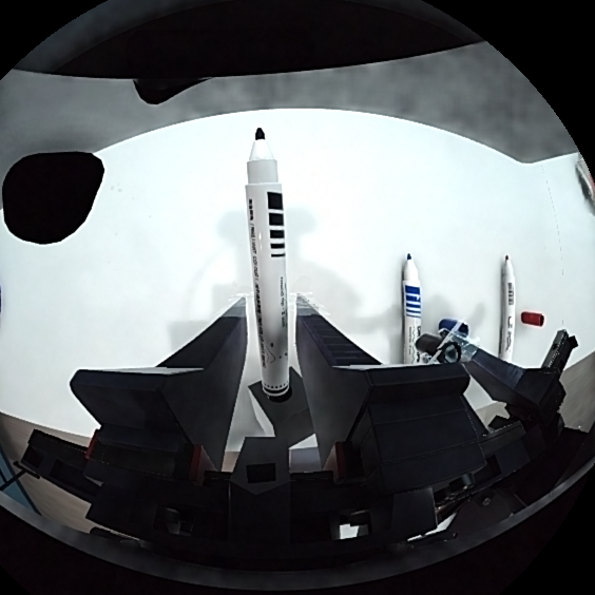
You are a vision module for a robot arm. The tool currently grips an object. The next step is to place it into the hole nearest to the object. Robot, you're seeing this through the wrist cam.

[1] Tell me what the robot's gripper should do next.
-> Tilt the object's tail end 4° left and 4° toward the camera, pivoting on its leading end. Shift the object 0.0022 m right and 0.0087 m away from the camera. Then slide it straight in.

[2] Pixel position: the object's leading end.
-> [275, 391]

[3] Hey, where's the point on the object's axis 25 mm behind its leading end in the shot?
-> [274, 360]

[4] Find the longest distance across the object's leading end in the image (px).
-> 21

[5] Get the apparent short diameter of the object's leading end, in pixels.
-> 15

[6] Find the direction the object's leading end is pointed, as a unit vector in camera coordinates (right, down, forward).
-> [0.06, 0.85, 0.52]

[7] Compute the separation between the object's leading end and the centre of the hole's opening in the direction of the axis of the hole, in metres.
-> 0.0118

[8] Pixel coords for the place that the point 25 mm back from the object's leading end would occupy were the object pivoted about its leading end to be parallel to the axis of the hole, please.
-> [271, 362]

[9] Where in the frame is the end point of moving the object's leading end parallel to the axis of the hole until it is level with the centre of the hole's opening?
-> [277, 403]
